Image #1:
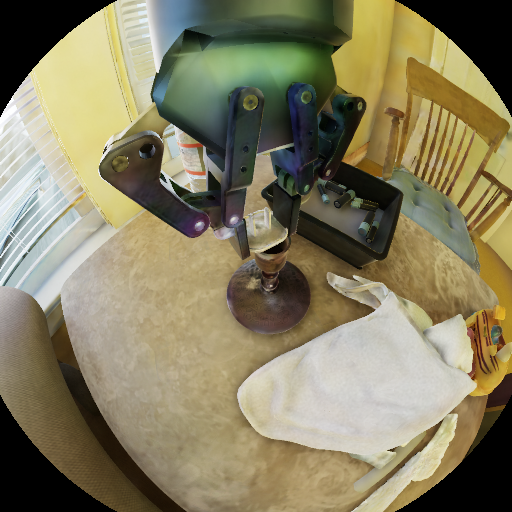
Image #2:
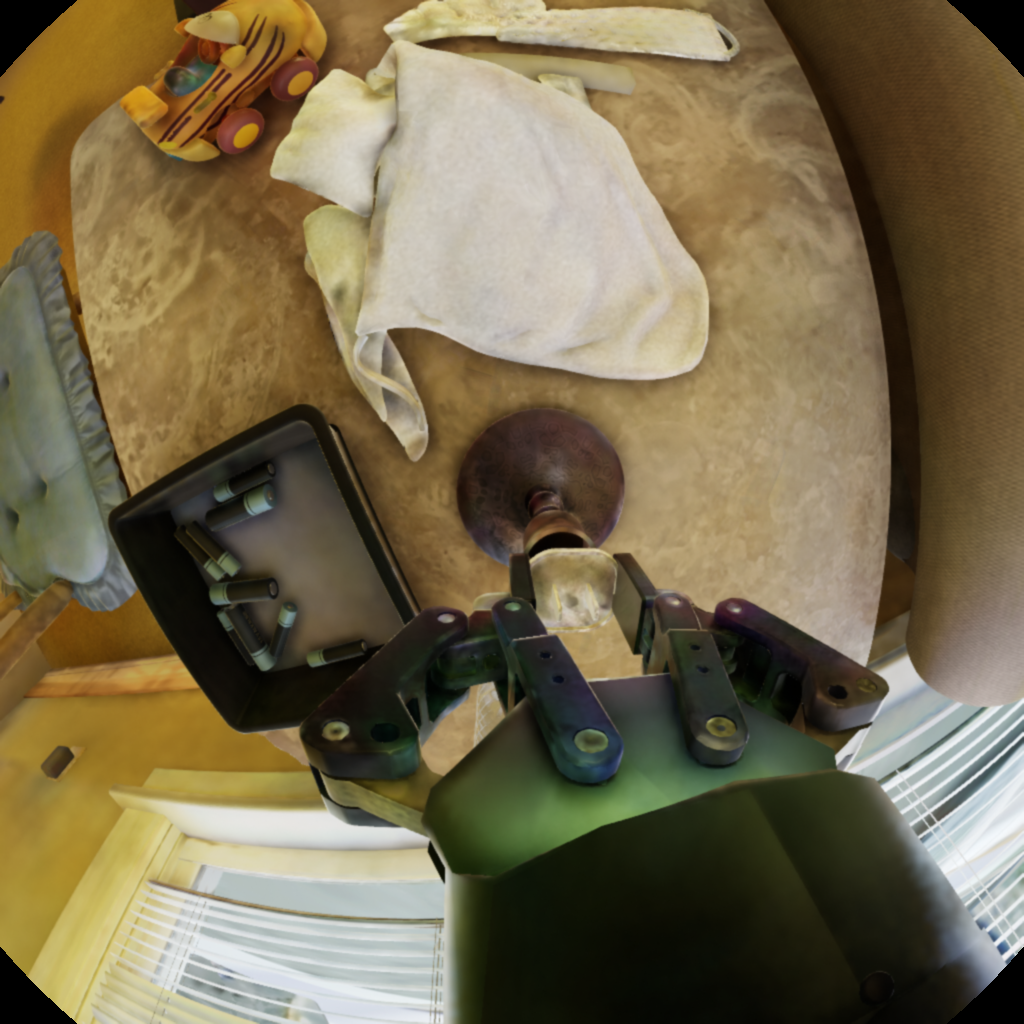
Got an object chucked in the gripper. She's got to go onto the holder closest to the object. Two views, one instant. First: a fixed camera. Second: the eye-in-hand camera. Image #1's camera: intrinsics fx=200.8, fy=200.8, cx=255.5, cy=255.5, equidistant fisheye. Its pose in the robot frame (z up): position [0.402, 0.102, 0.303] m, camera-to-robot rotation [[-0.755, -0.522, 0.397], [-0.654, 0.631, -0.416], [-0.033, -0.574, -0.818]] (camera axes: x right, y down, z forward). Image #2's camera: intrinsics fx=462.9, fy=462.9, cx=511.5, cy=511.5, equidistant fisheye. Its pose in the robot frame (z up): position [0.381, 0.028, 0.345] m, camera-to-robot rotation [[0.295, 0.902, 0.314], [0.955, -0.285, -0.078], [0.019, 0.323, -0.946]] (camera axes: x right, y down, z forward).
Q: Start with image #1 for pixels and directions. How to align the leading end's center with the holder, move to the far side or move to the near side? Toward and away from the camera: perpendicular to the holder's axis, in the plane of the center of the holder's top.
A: near side
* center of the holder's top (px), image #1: (271, 239)
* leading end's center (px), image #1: (260, 231)
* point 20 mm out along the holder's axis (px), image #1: (272, 220)
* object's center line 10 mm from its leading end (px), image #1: (260, 221)
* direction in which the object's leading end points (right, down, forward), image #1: [0.05, 0.56, 0.83]
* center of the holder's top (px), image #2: (560, 564)
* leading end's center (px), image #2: (569, 589)
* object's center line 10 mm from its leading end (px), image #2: (574, 602)
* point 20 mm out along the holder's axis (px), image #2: (567, 589)
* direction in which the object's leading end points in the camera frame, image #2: [-0.04, -0.32, 0.95]
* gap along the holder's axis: 4 mm
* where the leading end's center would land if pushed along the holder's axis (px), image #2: (568, 585)
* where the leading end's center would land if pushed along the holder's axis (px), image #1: (260, 234)

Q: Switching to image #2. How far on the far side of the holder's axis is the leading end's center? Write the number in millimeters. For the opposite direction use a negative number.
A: 9

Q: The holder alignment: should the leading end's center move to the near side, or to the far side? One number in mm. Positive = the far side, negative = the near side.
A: -9
